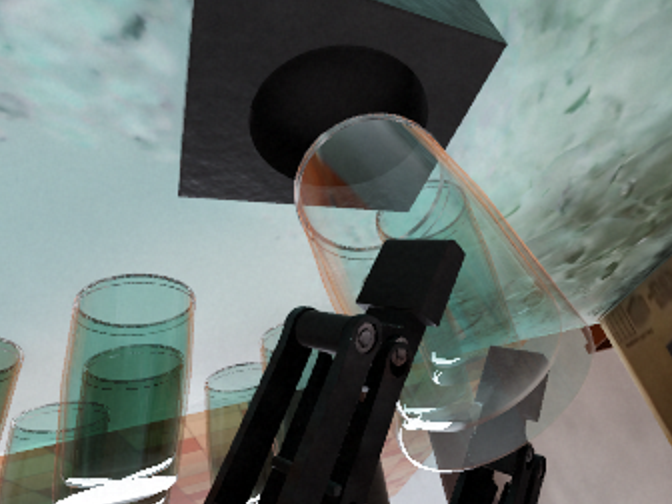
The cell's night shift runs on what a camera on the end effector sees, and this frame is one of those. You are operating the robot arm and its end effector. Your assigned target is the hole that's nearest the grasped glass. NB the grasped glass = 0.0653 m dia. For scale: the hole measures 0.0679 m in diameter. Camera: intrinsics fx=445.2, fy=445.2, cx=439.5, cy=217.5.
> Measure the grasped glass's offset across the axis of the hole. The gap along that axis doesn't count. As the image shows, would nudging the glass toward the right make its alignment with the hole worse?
Yes

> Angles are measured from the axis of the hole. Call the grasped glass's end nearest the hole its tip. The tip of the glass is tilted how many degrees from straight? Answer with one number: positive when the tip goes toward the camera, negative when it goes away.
-18.1°

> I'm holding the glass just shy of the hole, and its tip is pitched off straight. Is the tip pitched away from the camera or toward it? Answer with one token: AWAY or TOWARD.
AWAY

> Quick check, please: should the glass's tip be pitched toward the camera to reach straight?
Yes

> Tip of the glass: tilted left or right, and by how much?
Left by 7.7°

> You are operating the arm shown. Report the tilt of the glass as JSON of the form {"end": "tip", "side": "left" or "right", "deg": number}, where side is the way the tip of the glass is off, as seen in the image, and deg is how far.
{"end": "tip", "side": "left", "deg": 7.7}

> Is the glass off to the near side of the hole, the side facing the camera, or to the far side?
far

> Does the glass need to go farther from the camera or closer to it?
Closer to the camera, by 25.9 mm.

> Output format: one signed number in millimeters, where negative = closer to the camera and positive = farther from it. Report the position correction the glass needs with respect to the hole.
-25.9
